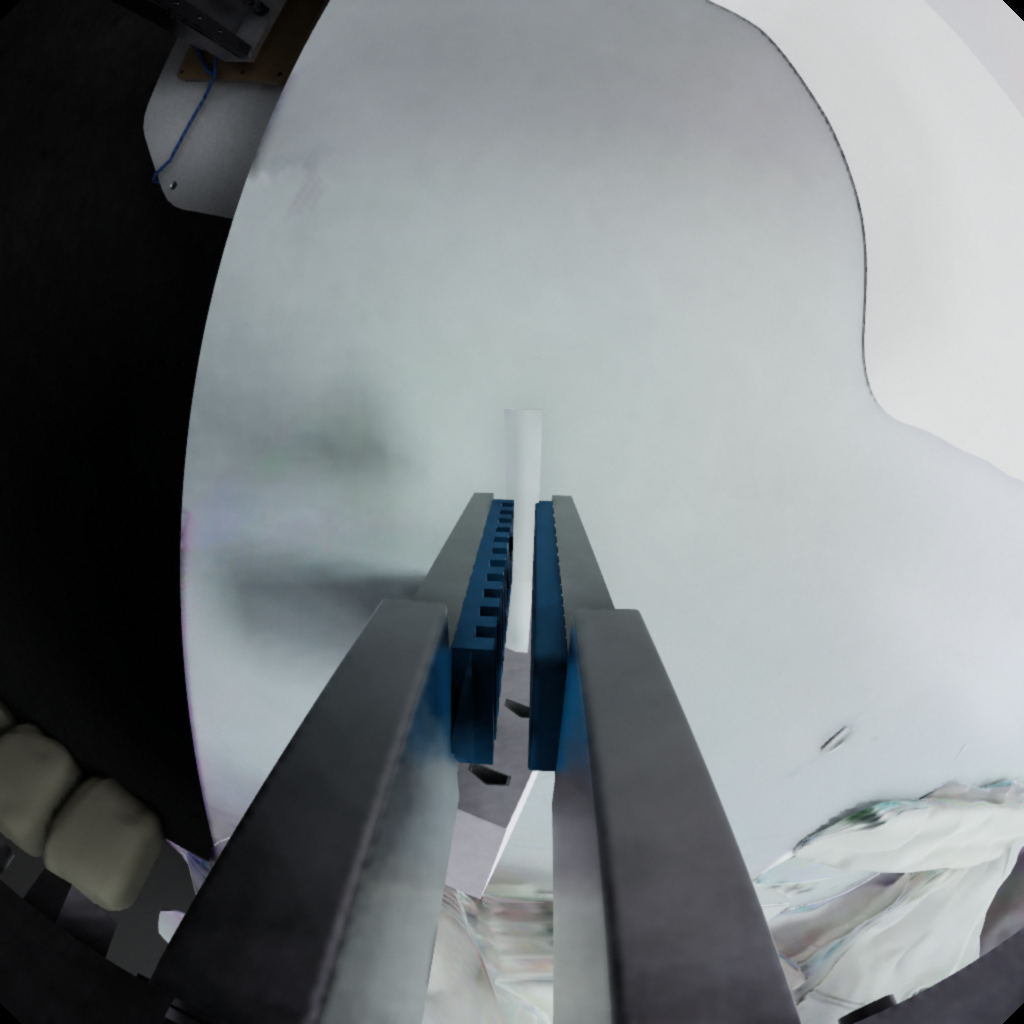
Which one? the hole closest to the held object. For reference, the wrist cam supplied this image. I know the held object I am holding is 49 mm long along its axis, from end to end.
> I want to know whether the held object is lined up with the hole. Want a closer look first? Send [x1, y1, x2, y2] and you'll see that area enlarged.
[380, 500, 680, 800]
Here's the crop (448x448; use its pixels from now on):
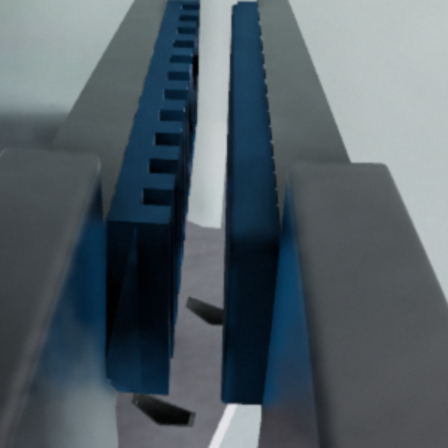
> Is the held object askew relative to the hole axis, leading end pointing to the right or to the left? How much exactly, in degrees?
10 deg right
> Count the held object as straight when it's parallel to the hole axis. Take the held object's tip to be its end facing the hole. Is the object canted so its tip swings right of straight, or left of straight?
Right
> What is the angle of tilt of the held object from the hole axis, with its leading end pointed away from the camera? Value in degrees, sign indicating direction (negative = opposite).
-4
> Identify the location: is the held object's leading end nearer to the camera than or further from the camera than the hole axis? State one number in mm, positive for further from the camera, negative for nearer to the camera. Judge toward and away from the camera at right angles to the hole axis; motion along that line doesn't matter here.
+1
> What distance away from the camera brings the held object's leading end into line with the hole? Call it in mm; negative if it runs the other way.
-1
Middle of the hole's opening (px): (211, 315)
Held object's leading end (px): (203, 223)
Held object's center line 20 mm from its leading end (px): (206, 93)
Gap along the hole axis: 16 mm
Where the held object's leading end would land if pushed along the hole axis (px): (185, 301)
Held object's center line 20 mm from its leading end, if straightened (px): (231, 102)
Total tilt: 10 deg
